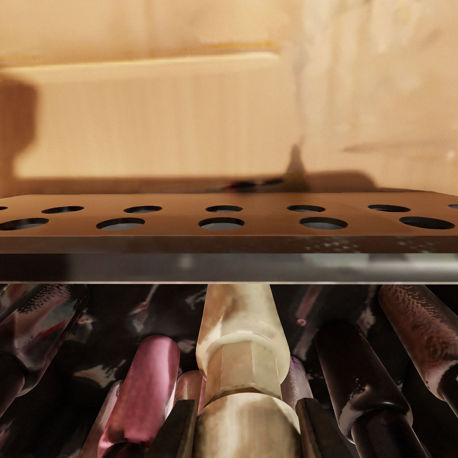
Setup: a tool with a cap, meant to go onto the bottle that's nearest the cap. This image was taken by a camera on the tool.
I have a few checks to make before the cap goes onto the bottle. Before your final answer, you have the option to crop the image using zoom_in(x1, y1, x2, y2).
zoom_in(160, 278, 340, 458)
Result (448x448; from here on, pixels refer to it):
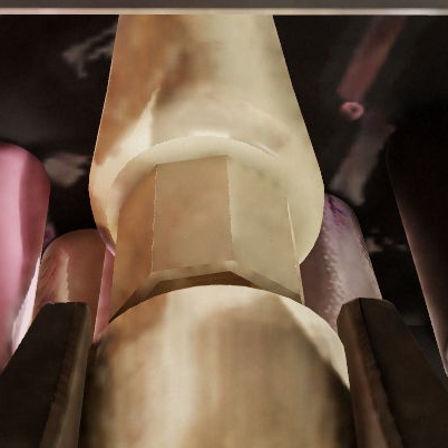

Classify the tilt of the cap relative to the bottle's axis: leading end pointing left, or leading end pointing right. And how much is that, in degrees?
0°

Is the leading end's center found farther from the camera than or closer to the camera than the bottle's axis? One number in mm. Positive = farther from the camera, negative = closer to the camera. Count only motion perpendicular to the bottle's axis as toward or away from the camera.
+0.1

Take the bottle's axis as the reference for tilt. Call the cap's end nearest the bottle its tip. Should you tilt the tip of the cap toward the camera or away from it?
away

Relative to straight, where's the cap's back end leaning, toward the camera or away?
It's leaning away from the camera.

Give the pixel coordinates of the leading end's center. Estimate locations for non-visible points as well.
(214,369)

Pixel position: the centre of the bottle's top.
(211,337)

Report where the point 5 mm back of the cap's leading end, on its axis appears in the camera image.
(216,415)

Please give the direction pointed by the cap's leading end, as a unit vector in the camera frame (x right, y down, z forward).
[0.02, -0.42, 0.91]

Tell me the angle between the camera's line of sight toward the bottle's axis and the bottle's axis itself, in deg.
50°

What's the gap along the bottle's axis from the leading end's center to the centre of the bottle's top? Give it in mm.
3.8 mm

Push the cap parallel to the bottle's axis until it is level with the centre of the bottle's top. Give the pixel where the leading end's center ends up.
(213,337)

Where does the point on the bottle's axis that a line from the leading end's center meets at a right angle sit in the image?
(212,368)

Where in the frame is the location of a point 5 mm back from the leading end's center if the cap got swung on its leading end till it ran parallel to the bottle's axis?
(216,414)

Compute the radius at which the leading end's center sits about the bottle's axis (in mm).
0.3 mm
